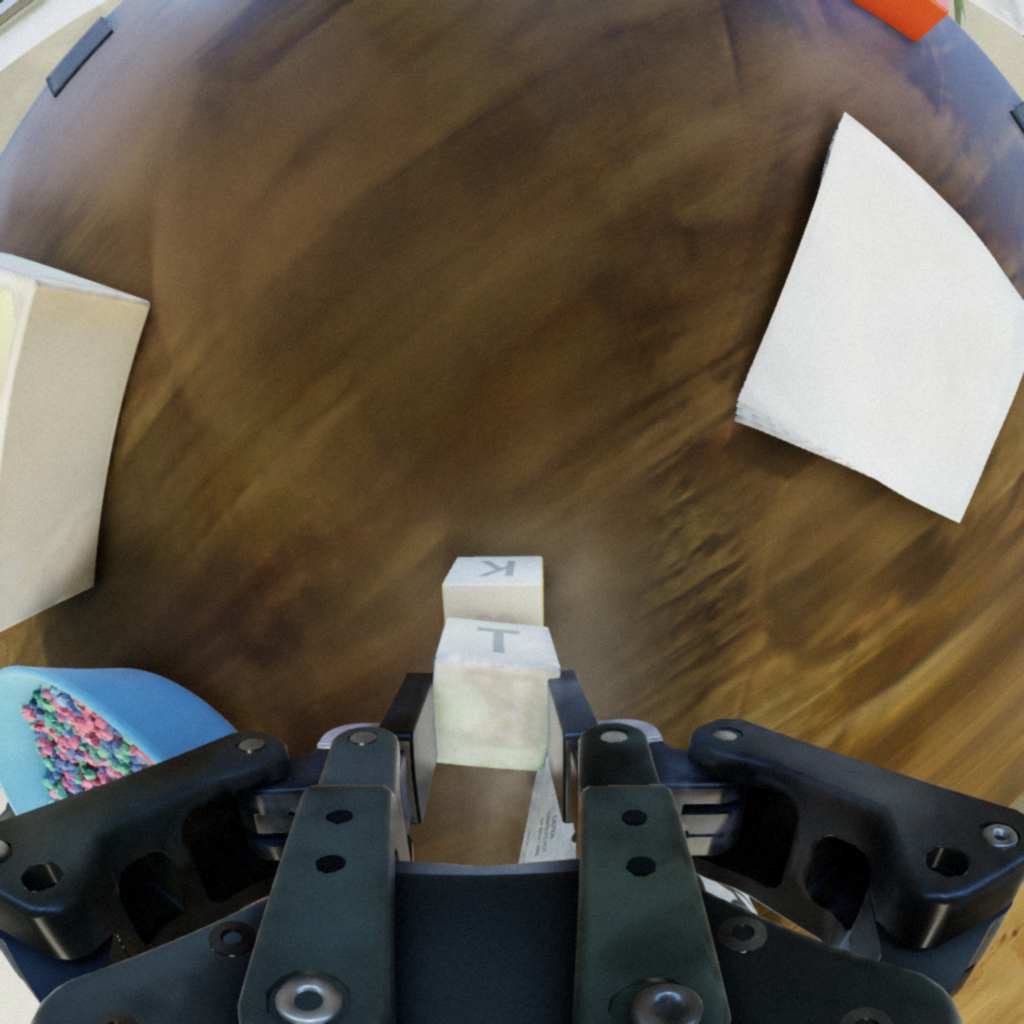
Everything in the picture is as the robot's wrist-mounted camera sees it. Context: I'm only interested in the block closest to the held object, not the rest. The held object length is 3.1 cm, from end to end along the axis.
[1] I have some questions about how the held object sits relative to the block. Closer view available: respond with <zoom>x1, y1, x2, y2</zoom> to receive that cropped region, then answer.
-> <zoom>310, 510, 570, 770</zoom>
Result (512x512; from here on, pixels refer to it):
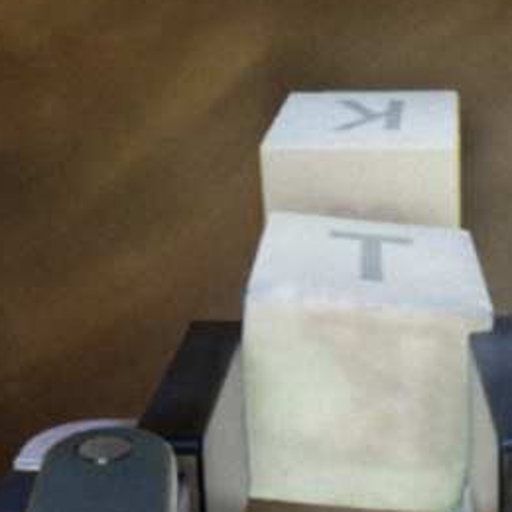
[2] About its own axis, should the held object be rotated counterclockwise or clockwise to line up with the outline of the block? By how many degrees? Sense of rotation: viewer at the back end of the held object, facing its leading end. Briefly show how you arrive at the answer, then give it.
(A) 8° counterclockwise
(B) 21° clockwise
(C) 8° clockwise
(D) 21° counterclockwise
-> Across its leading end, its midline runs from (259, 301) to (458, 320)
Matched to the block, that would run from (259, 313) to (459, 308)
So it's rolled about 8° clockwise
=> A
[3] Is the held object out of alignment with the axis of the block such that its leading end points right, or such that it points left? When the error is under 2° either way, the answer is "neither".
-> Left
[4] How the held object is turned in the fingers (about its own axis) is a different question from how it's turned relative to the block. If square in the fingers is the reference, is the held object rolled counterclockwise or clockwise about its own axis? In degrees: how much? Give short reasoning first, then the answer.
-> Across its leading end, its midline runs from (259, 301) to (458, 320)
Square in the fingers, that would run from (259, 313) to (459, 308)
So it's rolled about 8° clockwise
=> 8° clockwise
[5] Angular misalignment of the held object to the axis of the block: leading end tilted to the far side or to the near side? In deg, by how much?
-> 6° to the far side
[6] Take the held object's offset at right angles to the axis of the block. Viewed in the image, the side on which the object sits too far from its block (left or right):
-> Right
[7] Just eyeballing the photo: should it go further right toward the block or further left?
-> It should go further left.
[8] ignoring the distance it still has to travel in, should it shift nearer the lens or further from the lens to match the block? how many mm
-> nearer the lens, 10.7 mm
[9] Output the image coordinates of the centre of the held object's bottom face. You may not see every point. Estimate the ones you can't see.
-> (359, 311)
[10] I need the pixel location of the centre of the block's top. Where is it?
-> (361, 236)
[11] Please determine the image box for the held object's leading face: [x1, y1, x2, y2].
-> [252, 208, 471, 405]
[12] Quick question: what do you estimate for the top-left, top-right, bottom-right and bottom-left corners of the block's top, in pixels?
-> (257, 143), (460, 142), (461, 322), (270, 321)
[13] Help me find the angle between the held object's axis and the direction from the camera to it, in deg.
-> 23
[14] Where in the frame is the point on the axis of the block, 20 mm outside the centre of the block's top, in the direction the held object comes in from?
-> (348, 297)
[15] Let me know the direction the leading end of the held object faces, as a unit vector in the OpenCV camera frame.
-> [-0.04, -0.10, 0.99]
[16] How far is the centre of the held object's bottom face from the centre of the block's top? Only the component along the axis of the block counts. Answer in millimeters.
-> 3.8 mm
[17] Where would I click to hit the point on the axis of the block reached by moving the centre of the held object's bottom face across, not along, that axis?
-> (359, 246)
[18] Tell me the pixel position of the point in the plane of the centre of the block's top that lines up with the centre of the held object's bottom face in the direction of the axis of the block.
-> (361, 300)
